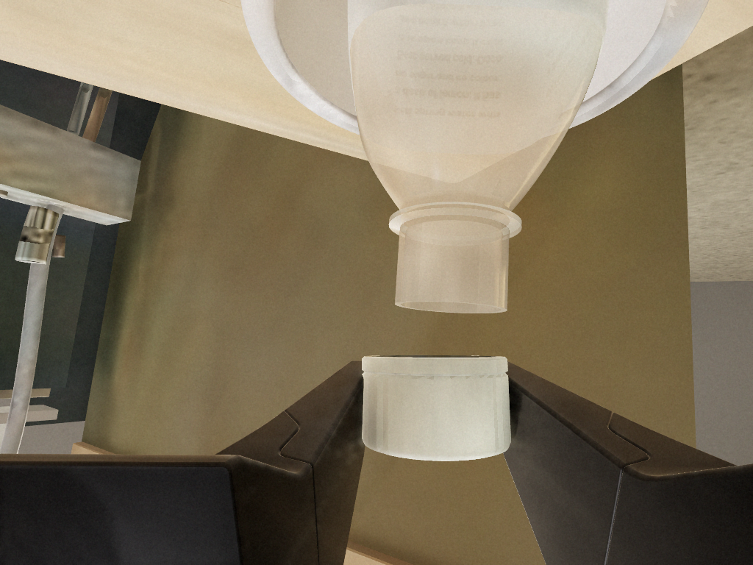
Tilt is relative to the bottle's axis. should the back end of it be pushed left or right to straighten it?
left
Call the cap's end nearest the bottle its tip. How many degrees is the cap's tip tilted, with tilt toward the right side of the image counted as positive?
-4.2°
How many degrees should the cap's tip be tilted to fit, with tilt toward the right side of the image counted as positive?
4.2°
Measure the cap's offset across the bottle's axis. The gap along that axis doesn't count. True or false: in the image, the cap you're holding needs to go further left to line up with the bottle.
False
